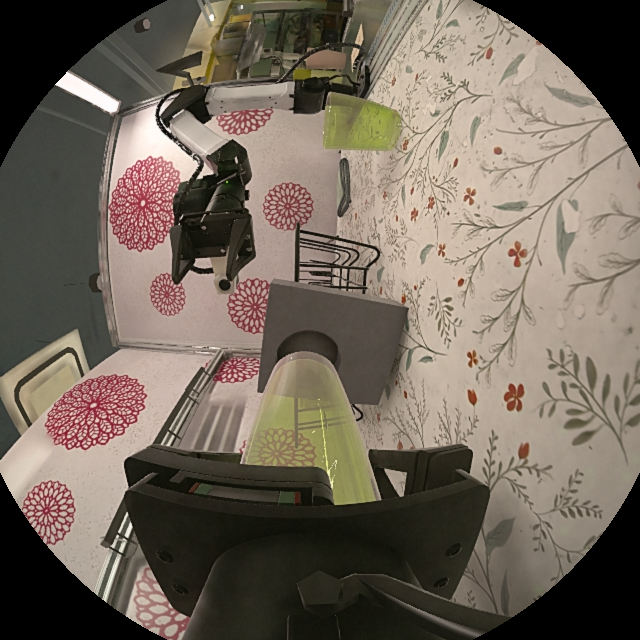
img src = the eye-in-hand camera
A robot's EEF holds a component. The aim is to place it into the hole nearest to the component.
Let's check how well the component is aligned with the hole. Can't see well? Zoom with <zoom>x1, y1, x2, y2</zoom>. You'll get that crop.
<zoom>190, 270, 440, 520</zoom>
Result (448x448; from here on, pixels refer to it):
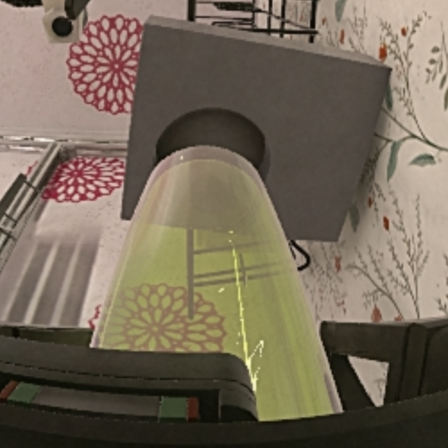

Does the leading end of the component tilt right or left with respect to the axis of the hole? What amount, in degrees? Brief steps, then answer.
Leading end at [204, 193]
50 mm back along its center line: [205, 263]
If it were straight, that would be at [208, 252]
The difference has a component of 3.7 px left
At about 2.38 px/mm, that's 3.7 / 2.38 = 1.6 mm
Its back end leans asin(1.6 / 50) = 2° that way, so its leading end points right
Answer: Right, 2°

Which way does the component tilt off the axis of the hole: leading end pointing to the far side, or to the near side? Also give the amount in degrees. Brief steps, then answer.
Leading end at [204, 193]
50 mm back along its center line: [205, 263]
If it were straight, that would be at [208, 252]
The difference has a component of 11.2 px to the far side
At about 1.82 px/mm, that's 11.2 / 1.82 = 6.2 mm
Its back end leans asin(6.2 / 50) = 7° that way, so its leading end points to the near side
Answer: Near side, 7°
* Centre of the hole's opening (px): [211, 163]
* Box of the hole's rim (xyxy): [153, 108, 270, 212]
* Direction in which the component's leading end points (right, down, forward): [-0.06, -0.40, 0.91]
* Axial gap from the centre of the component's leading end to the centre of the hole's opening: 34.5 mm
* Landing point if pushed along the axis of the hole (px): [203, 163]
